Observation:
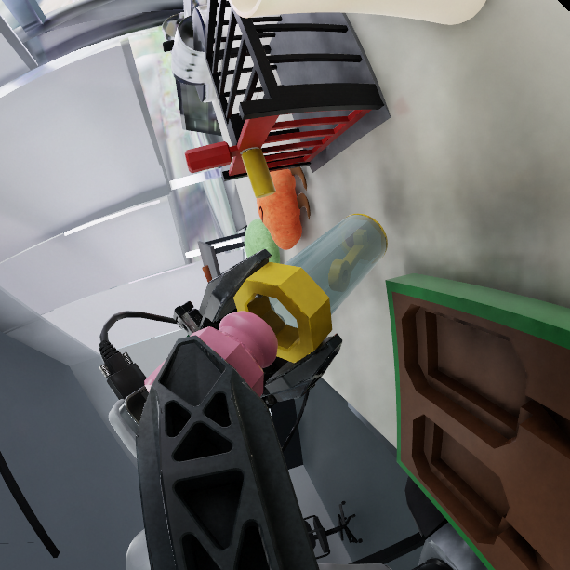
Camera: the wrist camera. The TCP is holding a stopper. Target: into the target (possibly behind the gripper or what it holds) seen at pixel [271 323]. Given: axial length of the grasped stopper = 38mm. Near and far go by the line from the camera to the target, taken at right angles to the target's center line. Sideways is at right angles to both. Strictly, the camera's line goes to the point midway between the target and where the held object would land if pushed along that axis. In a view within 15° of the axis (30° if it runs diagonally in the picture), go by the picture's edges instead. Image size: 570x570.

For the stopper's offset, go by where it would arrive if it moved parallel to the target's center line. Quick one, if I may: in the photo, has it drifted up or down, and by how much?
Up, 1.5 mm
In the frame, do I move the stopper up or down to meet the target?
down
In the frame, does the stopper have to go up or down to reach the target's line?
It has to go down in the frame.
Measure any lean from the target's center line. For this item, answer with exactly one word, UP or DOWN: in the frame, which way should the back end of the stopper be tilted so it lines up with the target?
UP
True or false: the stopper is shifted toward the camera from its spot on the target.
True
